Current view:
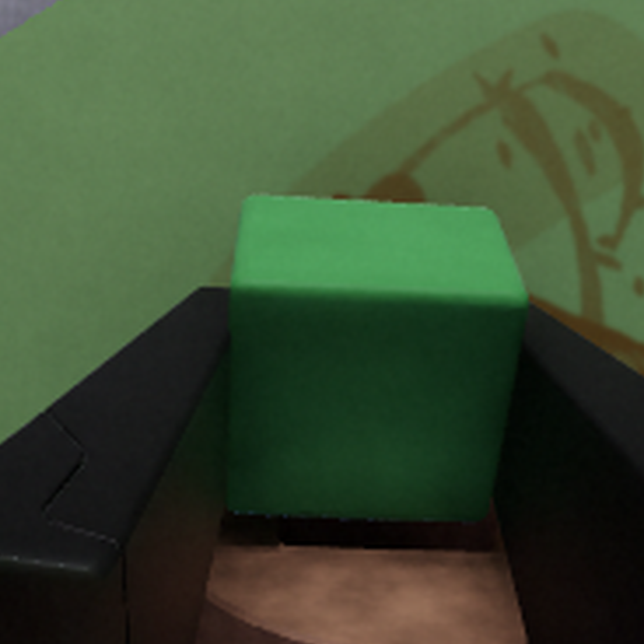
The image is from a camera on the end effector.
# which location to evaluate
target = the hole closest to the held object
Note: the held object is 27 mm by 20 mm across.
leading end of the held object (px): (353,463)
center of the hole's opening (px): (400,503)
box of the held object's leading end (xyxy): [222, 405, 488, 527]
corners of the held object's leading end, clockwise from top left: (233,405), (464,415), (488,527), (222,517)
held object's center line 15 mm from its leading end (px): (365,346)
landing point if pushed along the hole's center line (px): (348,513)
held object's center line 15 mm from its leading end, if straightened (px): (364,334)
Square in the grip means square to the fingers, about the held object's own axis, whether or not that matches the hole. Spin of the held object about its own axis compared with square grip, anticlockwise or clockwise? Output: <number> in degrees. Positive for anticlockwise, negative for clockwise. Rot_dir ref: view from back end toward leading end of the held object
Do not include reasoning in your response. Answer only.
-1
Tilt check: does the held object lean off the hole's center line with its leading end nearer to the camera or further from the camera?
further
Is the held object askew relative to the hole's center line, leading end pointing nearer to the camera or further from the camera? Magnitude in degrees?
11° further
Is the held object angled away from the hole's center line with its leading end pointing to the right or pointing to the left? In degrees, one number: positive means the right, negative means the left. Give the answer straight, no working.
-1
